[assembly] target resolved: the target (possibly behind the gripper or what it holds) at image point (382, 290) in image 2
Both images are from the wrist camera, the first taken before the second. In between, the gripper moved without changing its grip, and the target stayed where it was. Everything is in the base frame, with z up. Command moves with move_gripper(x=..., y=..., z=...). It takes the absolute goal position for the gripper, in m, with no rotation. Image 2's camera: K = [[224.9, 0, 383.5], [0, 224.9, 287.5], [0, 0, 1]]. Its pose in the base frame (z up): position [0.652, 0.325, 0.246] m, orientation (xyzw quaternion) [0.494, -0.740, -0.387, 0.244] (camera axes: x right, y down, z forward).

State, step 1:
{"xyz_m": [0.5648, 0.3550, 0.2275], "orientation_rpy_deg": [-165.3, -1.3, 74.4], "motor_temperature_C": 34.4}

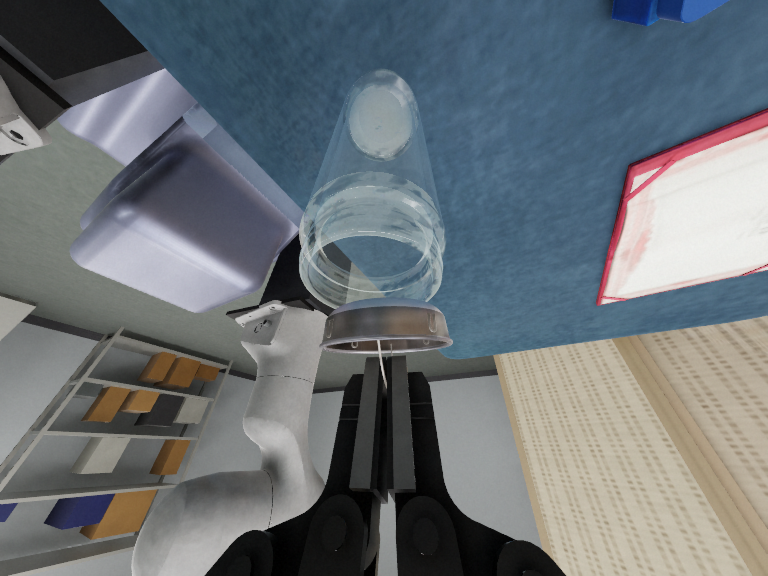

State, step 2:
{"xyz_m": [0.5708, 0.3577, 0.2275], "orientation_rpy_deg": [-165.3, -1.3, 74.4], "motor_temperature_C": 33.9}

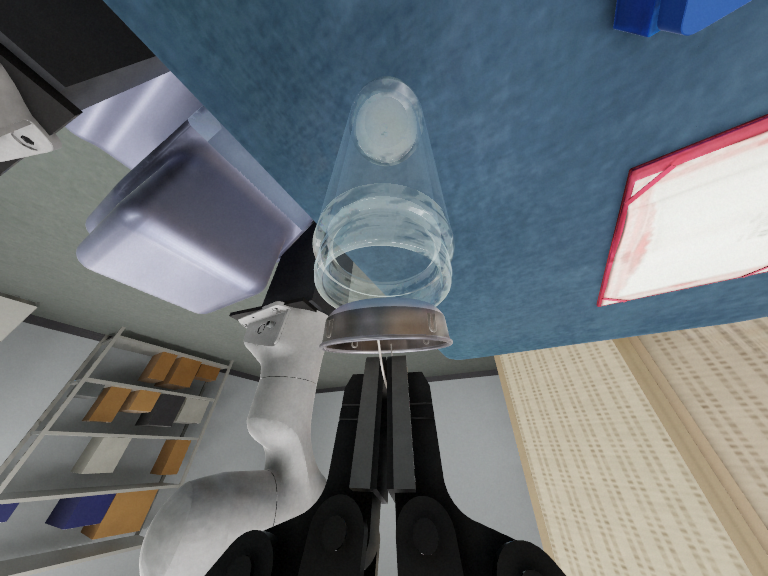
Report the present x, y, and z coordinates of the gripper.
[0.5708, 0.3577, 0.2275]

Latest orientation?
[-165.3, -1.3, 74.4]

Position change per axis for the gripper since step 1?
[0.0060, 0.0027, 0.0000]
